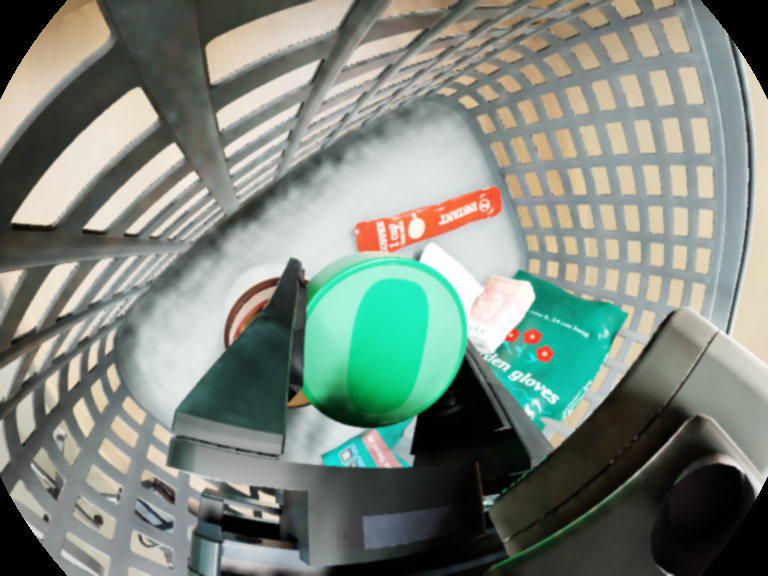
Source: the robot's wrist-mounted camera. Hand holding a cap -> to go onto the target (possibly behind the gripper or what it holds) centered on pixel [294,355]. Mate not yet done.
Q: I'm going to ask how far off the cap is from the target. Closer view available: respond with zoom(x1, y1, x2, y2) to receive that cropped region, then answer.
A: zoom(150, 70, 560, 480)
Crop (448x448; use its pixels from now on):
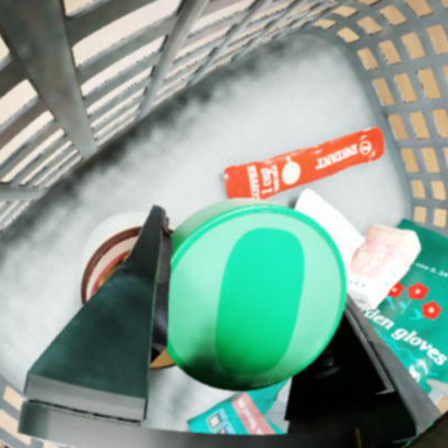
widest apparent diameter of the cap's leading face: 175 px
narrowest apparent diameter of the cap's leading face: 158 px
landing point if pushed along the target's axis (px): (220, 271)

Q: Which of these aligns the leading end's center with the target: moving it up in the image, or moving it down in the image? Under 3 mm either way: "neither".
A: down
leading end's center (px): (242, 287)
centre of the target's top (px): (158, 311)
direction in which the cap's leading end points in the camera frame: [-0.33, -0.19, 0.92]
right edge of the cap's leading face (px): (320, 276)
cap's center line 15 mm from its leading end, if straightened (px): (262, 302)

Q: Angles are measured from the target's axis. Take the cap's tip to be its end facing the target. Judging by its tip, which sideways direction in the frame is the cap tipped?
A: Right

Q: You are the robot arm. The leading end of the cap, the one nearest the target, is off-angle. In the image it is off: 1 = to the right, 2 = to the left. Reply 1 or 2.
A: 1
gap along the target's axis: 22 mm
